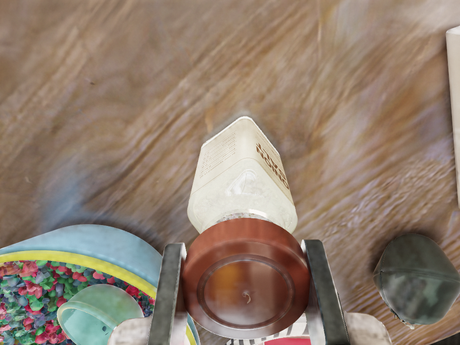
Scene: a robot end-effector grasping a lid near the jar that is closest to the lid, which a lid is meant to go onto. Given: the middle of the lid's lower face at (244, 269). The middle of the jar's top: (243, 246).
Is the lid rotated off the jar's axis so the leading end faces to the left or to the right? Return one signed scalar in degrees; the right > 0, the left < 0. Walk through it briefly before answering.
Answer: Leading end at (244, 269)
10 mm back along its center line: (245, 289)
If it were straight, that would be at (245, 289)
The difference has a component of 0.0 px to the right
At about 2.91 px/mm, that's 0.0 / 2.91 = 0.0 mm
Its rear end leans asin(0.0 / 10) = 0° that way
=> 0
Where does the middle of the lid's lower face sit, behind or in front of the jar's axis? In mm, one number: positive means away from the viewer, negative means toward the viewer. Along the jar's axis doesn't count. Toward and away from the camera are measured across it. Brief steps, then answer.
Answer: Leading end at (244, 269), jar at (243, 246)
Gap along the axis ≈ 21.2 mm
Pushed straight on, it lands at (243, 234)
Its miss has a component of 11.9 px toward the viewer
Scale that way ≈ 1.88 px/mm
Offset = 11.9 / 1.88 = 6.3 mm
=> -6.3
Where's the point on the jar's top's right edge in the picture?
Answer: (288, 244)
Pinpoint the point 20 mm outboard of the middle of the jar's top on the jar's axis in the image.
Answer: (244, 279)
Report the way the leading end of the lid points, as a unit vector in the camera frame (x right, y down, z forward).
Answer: [0.01, -0.43, 0.90]
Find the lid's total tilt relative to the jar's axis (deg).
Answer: 1
